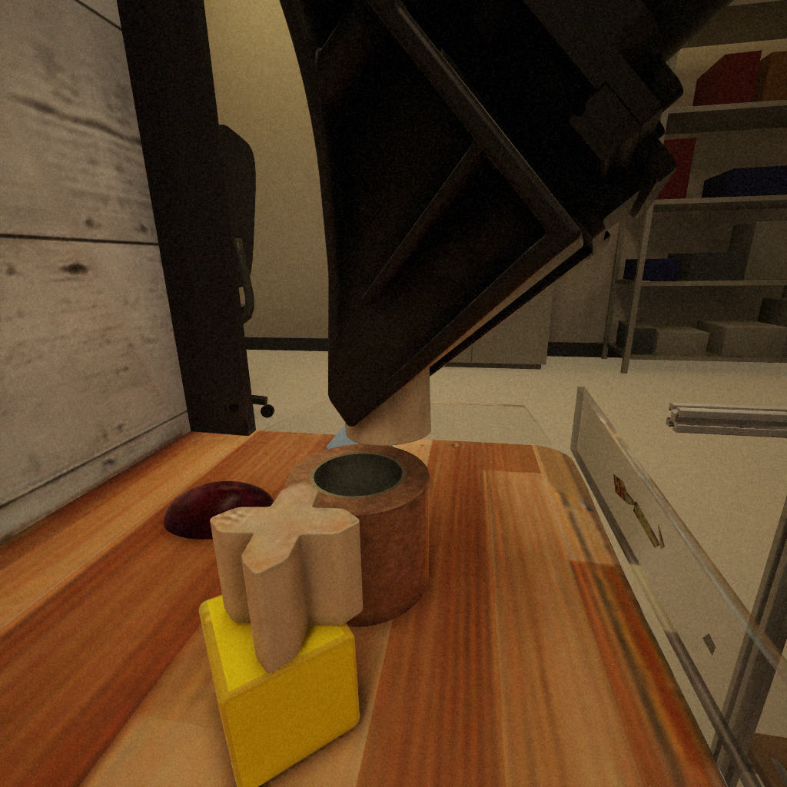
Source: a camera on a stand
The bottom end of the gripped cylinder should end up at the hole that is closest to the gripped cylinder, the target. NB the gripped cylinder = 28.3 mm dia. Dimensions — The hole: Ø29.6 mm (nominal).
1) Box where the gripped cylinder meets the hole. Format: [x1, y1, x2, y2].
[290, 330, 540, 580]
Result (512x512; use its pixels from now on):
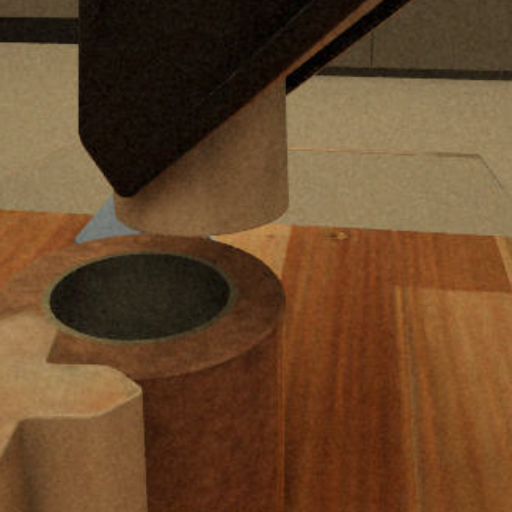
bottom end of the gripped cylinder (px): [201, 208]
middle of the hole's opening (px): [140, 292]
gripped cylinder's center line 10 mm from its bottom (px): [198, 148]
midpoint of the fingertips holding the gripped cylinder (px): [147, 142]
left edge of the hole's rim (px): [49, 296]
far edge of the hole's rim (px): [141, 253]
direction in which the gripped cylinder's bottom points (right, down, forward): [0.05, 0.98, 0.22]
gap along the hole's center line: 14.1 mm
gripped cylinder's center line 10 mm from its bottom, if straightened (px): [200, 150]
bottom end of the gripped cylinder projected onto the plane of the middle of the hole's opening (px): [203, 286]

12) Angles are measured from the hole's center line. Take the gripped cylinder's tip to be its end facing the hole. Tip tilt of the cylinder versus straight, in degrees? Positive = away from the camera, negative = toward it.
-5°

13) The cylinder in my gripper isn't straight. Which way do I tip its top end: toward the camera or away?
Toward the camera.

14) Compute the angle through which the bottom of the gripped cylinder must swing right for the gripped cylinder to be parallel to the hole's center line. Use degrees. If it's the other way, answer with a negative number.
-2

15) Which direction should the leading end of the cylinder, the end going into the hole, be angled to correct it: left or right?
left

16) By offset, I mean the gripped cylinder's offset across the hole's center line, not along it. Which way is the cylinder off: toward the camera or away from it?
Away from the camera, 1.2 mm.

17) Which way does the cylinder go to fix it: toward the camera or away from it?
Toward the camera, 1.2 mm.
